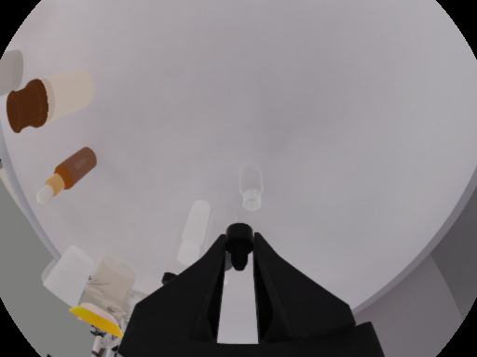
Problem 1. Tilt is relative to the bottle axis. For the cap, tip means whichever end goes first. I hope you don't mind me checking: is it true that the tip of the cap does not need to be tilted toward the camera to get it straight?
No
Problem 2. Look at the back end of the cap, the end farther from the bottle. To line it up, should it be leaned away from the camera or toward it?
Away
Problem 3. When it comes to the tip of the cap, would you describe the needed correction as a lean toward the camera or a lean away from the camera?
Toward
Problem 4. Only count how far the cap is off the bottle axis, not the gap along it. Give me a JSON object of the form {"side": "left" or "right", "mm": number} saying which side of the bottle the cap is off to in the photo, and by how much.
{"side": "left", "mm": 8.7}
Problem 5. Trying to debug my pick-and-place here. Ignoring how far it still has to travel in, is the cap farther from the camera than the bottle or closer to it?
Farther
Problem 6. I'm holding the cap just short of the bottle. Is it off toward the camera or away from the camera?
It's off away from the camera.
